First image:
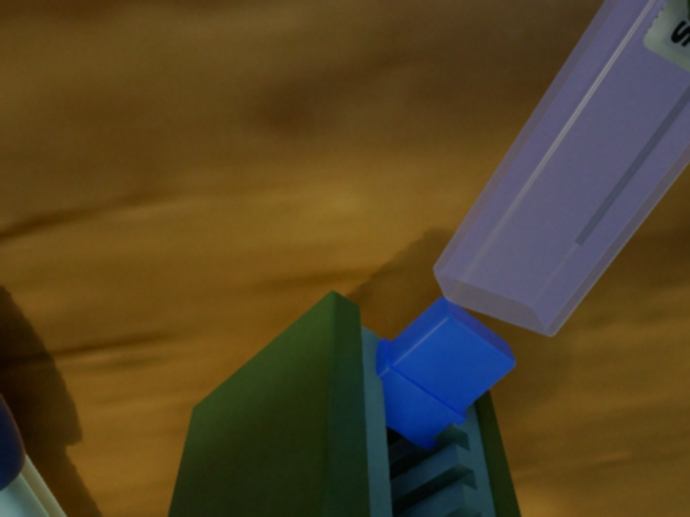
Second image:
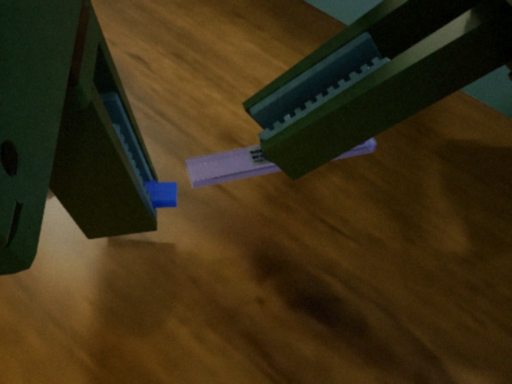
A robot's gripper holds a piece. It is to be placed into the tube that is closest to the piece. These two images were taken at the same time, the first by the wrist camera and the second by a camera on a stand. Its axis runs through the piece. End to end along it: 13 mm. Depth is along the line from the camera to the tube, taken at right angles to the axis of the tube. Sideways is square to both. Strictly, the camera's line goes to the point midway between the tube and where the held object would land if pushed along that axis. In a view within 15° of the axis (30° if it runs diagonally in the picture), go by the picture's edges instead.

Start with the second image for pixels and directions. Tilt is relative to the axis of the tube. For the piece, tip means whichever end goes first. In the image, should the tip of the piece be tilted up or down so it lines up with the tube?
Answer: up
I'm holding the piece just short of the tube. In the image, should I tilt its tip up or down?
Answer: Up
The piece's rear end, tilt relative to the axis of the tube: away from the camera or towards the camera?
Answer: Away
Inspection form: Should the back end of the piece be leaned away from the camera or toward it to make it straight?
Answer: The back end should be leaned 10° toward the camera.
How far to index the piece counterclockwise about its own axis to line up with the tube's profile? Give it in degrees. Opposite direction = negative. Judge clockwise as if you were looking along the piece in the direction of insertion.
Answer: -8
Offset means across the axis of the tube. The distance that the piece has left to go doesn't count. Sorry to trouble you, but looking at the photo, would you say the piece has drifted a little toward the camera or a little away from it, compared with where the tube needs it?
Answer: away
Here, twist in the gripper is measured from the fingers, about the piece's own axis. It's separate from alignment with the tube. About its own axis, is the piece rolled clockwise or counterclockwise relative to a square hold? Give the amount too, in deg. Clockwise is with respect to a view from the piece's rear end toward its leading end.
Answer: 7° counterclockwise
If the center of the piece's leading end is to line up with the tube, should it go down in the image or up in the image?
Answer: Up
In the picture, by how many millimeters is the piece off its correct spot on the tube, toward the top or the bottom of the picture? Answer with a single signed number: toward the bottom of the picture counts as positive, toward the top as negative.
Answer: +6 mm
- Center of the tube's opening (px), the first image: [492, 302]
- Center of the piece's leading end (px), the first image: [480, 329]
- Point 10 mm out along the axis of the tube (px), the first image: [430, 390]
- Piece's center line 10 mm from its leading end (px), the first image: [405, 395]
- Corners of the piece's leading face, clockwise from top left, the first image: [441, 291], [510, 343], [519, 366], [447, 313]
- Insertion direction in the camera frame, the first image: [0.45, -0.78, -0.43]
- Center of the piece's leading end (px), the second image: [176, 194]
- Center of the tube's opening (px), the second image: [188, 173]
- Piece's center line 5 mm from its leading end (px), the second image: [162, 194]
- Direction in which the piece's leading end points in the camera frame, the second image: [0.99, -0.02, 0.10]
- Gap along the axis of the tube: 5 mm
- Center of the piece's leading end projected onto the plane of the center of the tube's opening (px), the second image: [191, 191]
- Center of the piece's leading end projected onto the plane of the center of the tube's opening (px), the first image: [512, 284]
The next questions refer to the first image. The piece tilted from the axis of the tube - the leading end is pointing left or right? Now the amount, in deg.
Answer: 12° right
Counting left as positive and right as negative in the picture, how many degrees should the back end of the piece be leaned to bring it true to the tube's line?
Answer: -12°
